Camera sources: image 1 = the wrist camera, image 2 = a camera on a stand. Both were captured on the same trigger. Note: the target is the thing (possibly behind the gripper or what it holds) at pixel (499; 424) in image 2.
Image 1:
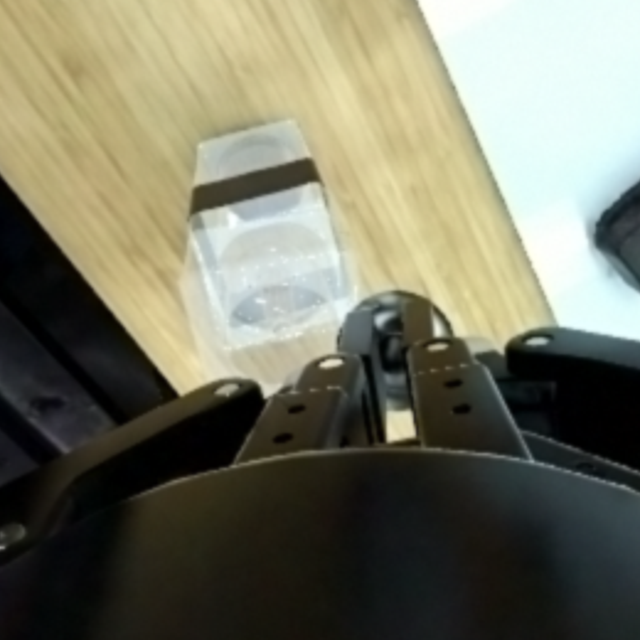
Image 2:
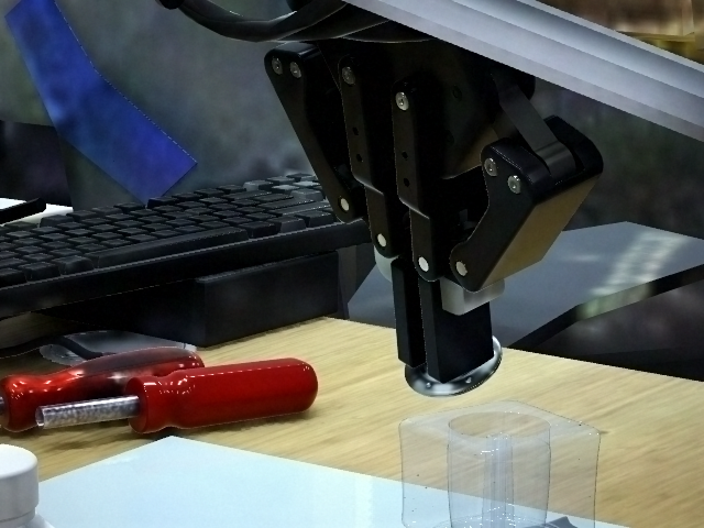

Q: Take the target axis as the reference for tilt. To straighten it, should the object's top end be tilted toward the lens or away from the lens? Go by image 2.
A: Away from the lens, 27 degrees.
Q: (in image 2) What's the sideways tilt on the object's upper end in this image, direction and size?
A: Left, 15°
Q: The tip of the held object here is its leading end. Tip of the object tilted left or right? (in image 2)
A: Right
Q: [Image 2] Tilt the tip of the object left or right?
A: Left
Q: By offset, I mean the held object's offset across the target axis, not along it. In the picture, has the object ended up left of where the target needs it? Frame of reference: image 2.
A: Yes
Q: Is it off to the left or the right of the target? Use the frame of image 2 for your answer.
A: left
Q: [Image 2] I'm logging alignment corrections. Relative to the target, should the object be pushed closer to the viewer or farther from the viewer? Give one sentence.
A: It should be pushed closer to the viewer.
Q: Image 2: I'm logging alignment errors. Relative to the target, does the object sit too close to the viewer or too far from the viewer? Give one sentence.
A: It sits too far from the viewer.
